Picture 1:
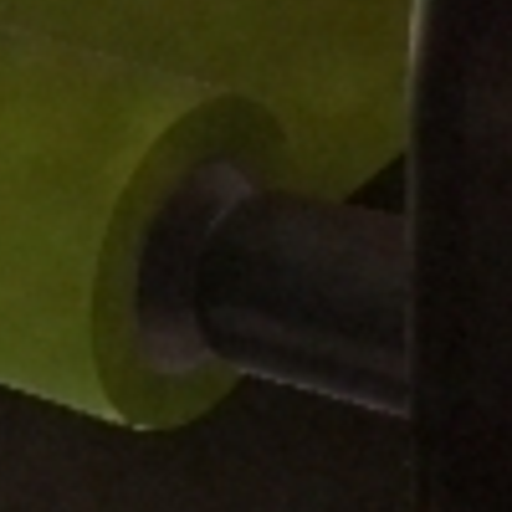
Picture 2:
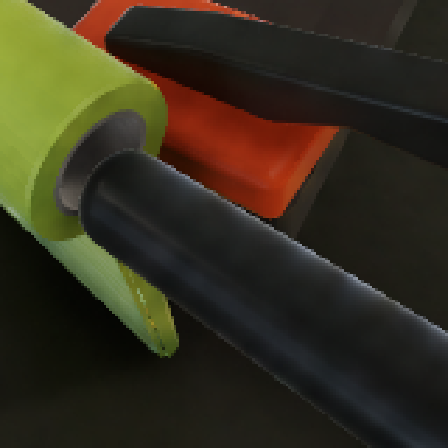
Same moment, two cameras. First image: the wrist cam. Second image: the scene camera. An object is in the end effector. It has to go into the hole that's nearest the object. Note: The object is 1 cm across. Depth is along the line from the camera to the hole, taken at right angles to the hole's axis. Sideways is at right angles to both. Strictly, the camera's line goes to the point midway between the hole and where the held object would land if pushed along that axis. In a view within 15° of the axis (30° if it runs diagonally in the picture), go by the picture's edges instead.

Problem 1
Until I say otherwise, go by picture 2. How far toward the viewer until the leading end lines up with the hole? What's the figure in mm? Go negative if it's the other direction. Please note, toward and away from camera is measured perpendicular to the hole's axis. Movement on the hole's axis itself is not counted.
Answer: 1.4
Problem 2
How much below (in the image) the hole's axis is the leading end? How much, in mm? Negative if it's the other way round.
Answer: 1.6
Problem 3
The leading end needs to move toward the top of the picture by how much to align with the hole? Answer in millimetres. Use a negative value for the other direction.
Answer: 1.6
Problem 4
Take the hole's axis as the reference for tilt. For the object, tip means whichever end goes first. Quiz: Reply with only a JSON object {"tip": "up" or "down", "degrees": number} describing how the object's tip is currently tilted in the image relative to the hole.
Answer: {"tip": "down", "degrees": 5}
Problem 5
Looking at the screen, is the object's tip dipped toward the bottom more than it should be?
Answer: Yes
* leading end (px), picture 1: (226, 269)
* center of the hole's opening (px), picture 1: (198, 263)
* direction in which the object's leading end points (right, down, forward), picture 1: [-0.83, -0.16, 0.53]
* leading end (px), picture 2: (100, 183)
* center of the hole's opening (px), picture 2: (101, 164)
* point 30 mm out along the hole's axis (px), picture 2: (413, 409)
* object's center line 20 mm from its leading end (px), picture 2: (294, 313)
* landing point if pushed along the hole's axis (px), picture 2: (96, 180)
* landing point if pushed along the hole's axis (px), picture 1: (219, 267)
